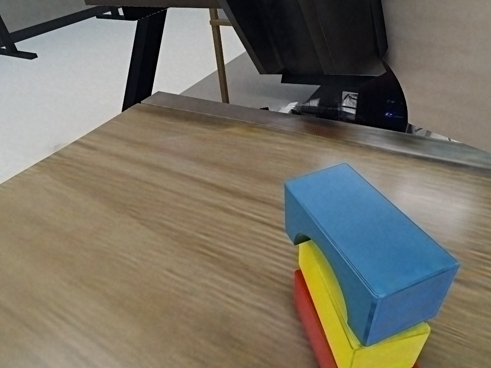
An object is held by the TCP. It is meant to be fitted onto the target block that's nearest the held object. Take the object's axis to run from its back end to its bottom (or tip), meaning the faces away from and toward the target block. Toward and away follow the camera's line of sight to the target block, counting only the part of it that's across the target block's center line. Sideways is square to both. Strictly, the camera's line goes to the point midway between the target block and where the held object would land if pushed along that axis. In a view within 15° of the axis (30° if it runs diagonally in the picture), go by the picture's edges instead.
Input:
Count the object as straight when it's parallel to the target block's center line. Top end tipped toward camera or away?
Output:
toward
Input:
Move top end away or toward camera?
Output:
away
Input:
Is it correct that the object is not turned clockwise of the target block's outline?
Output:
Yes
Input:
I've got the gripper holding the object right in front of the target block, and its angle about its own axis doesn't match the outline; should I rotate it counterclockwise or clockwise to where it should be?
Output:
Rotate it 14° clockwise.
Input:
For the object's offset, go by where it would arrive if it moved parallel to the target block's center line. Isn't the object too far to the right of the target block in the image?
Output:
Yes
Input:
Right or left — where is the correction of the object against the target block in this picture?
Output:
Left
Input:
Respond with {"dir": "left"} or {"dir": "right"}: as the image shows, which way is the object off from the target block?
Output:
{"dir": "right"}
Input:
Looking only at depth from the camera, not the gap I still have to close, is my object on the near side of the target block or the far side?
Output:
It's on the near side.
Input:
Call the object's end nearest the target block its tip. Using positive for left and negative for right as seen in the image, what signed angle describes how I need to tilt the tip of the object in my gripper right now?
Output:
6°
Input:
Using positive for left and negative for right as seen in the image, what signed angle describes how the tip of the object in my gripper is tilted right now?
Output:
-6°
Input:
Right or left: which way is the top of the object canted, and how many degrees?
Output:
Left, 6 degrees
